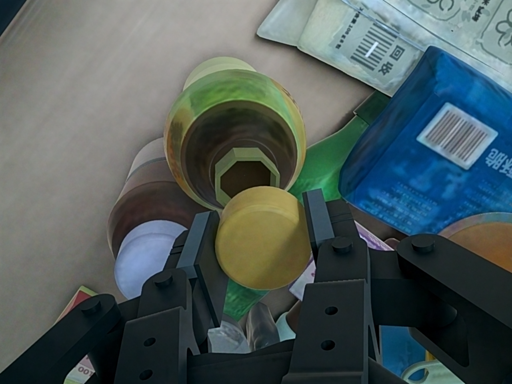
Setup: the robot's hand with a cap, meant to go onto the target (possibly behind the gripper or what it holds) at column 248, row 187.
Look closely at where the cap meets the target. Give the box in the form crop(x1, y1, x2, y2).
crop(170, 140, 370, 340)
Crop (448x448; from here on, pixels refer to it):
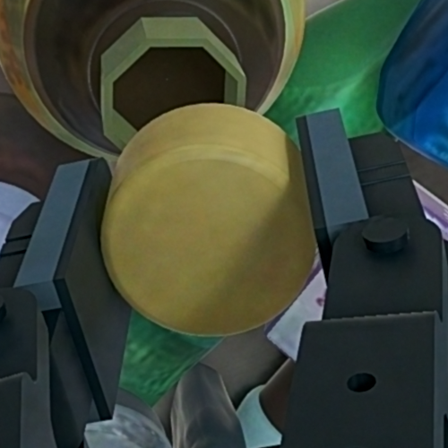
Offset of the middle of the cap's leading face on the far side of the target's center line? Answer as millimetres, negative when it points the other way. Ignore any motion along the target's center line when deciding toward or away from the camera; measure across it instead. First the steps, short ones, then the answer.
Leading end at [212, 194], target at [175, 106]
Gap along the axis ≈ 20.5 mm
Pushed straight on, it lands at [196, 143]
Its miss has a component of 42.0 px away from the camera
Scale that way ≈ 5.45 px/mm
Offset = 42.0 / 5.45 = 7.7 mm
Answer: 7.7
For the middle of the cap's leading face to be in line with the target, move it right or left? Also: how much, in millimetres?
left, 1.6 mm
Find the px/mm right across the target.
5.9
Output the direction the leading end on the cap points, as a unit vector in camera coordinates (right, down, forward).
[0.05, -0.38, 0.93]
